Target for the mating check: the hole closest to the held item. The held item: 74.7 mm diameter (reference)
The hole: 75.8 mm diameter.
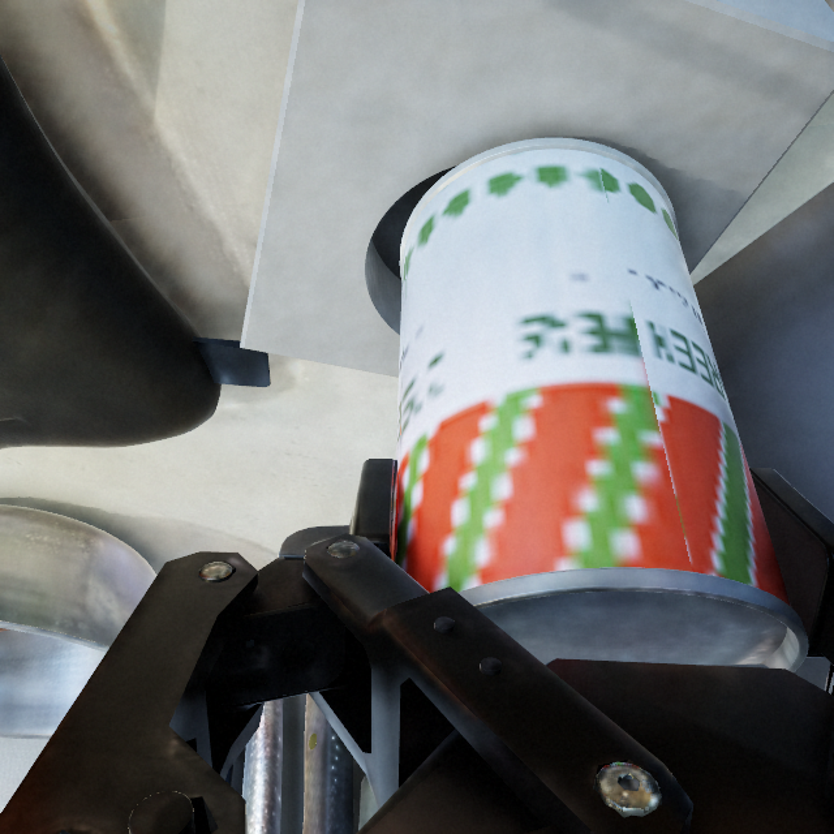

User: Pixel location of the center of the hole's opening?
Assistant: (497, 274)
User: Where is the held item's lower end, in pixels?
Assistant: (535, 259)
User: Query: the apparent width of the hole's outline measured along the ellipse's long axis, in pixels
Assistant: 269 px
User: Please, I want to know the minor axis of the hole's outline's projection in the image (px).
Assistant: 202 px
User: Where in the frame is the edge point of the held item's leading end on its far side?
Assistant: (545, 349)
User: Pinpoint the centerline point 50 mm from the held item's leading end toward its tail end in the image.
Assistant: (553, 401)
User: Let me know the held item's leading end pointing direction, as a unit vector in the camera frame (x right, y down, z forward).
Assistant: [0.01, -0.80, 0.60]
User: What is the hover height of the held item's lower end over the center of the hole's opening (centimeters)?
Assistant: 0.31 cm
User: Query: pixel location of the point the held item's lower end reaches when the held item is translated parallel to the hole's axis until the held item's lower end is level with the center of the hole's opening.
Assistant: (534, 252)
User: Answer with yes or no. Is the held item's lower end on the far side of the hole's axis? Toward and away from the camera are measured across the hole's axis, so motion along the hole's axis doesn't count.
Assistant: No
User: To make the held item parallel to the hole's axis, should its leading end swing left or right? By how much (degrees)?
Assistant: Left, 1°
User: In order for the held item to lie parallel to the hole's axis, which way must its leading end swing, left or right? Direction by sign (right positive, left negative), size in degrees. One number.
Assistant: -1
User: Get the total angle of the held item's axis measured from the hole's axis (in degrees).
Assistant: 1°
